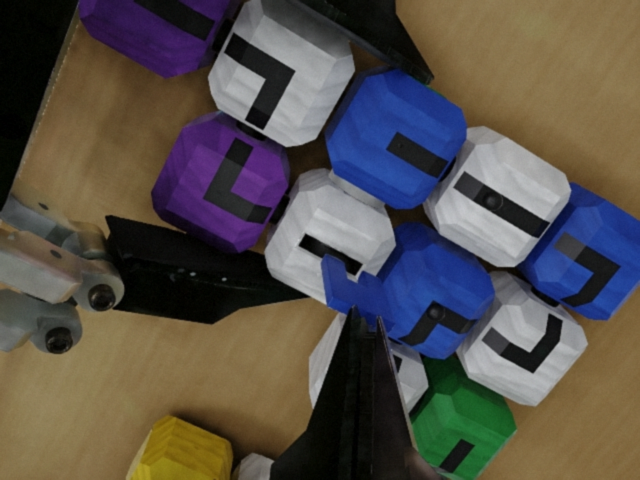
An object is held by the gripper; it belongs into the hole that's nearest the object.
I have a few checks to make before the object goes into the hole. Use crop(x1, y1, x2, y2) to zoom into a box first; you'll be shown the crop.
crop(260, 190, 410, 340)
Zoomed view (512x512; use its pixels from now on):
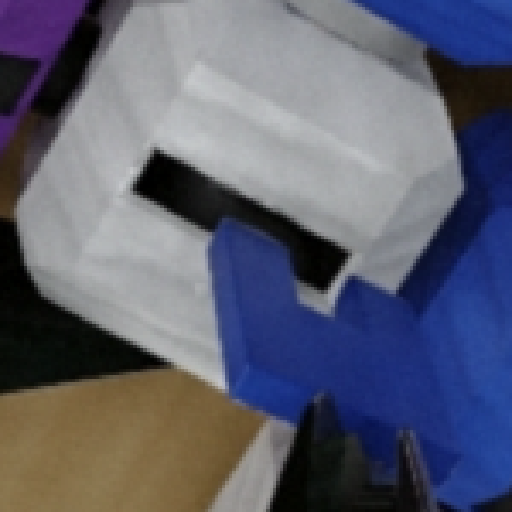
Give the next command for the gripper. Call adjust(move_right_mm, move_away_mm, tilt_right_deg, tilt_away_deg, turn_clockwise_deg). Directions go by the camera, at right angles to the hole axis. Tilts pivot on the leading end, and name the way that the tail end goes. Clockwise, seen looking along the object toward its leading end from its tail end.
adjust(-4.2, -3.1, -2, -6, 2)
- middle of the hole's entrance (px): [241, 224]
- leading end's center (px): [305, 259]
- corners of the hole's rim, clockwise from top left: [156, 149], [352, 255], [325, 296], [129, 193]
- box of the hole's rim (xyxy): [129, 149, 352, 296]
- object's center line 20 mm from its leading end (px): [342, 408]
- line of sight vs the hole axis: 22°
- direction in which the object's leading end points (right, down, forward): [-0.07, -0.44, 0.90]
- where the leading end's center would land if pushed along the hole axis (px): [304, 254]
